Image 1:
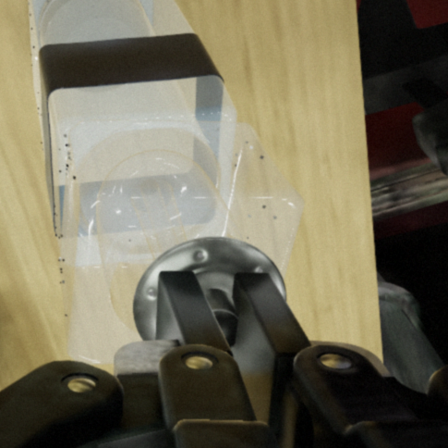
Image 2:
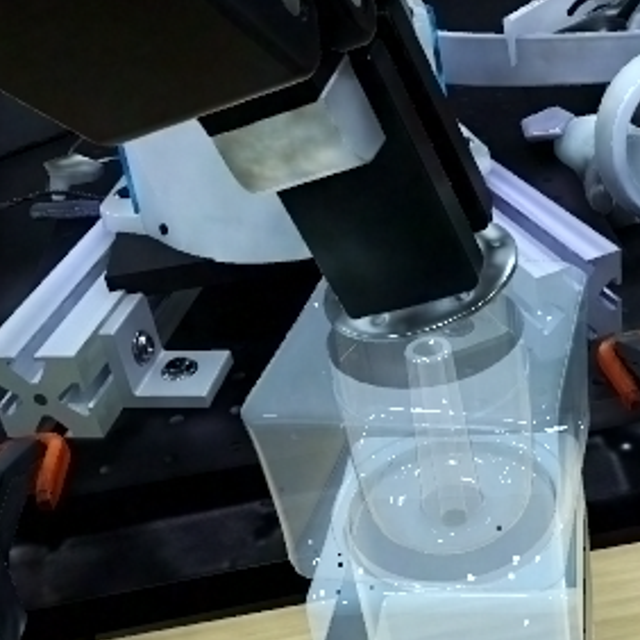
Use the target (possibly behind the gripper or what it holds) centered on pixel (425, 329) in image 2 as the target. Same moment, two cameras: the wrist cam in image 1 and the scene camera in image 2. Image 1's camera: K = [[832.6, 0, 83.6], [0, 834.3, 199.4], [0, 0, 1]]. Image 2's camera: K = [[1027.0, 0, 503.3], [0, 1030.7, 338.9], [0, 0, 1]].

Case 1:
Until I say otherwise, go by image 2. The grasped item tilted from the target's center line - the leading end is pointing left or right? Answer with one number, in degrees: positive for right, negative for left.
10
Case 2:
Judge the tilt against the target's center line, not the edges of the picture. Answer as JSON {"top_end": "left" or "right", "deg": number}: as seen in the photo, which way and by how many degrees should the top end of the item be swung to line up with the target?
{"top_end": "right", "deg": 10}
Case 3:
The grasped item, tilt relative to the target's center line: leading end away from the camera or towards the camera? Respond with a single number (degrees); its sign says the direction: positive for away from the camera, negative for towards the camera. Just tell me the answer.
3
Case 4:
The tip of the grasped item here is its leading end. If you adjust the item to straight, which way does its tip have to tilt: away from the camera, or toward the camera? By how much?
Toward the camera, 3 degrees
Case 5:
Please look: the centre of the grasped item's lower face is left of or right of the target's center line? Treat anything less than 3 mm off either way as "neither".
neither
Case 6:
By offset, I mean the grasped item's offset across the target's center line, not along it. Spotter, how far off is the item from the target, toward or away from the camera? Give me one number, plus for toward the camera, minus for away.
-4 mm
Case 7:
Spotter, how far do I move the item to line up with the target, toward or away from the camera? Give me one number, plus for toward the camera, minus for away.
+4 mm
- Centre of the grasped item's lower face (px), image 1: [209, 304]
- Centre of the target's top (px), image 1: [182, 286]
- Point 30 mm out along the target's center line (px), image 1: [217, 389]
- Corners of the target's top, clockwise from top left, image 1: [83, 194], [309, 195], [265, 363], [67, 368]
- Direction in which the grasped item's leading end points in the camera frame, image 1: [-0.02, -0.41, 0.91]
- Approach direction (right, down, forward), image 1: [-0.12, -0.54, 0.83]
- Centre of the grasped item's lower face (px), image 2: [420, 277]
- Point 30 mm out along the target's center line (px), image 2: [397, 149]
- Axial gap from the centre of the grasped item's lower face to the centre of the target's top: 7 mm
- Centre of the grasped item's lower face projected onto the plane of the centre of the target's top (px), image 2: [426, 315]
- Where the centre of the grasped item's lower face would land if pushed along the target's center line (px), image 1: [201, 283]
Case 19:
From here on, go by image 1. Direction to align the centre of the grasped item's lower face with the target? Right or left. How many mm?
4 mm left
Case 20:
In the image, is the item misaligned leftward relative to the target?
No
